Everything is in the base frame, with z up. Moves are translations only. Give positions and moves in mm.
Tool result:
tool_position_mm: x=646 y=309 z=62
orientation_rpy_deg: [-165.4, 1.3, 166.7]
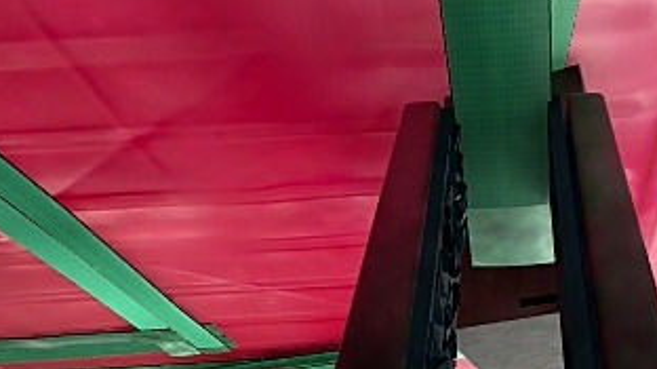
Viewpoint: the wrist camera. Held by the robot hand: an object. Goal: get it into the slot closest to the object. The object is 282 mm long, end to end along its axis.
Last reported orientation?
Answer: [-165.4, 1.3, 166.7]
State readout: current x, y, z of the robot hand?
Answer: x=646 y=309 z=62
